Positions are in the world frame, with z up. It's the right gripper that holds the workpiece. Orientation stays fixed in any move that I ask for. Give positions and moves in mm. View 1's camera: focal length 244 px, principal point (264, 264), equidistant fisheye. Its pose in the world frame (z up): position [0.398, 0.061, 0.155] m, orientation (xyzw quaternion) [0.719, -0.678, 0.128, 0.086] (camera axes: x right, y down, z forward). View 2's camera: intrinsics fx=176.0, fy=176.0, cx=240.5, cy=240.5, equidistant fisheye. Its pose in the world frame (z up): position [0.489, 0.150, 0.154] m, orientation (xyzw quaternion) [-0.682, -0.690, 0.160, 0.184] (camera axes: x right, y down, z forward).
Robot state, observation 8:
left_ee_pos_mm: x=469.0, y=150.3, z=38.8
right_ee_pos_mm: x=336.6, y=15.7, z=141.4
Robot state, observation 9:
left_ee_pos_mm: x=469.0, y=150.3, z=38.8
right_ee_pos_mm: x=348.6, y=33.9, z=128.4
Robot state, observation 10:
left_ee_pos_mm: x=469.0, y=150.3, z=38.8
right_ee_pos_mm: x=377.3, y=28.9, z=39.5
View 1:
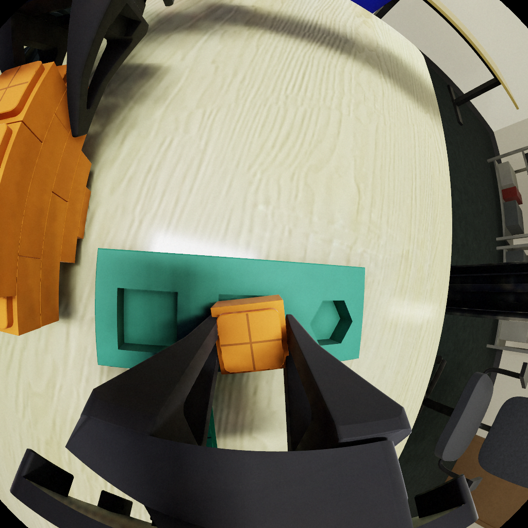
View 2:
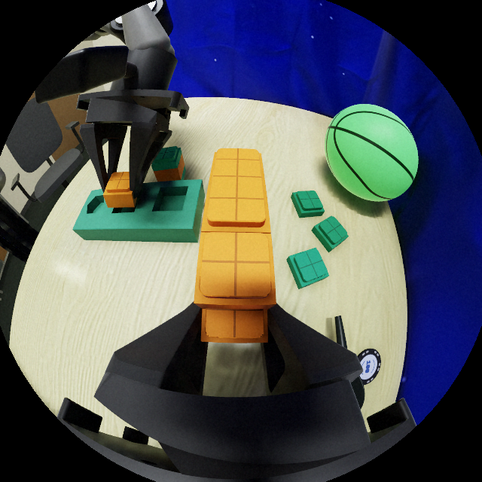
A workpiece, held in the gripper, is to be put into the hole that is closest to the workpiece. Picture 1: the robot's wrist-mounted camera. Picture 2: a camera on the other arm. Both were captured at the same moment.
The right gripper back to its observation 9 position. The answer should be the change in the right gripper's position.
x=-28.7, y=5.0, z=88.9
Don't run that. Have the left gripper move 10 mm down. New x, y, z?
x=469.0, y=150.3, z=28.8
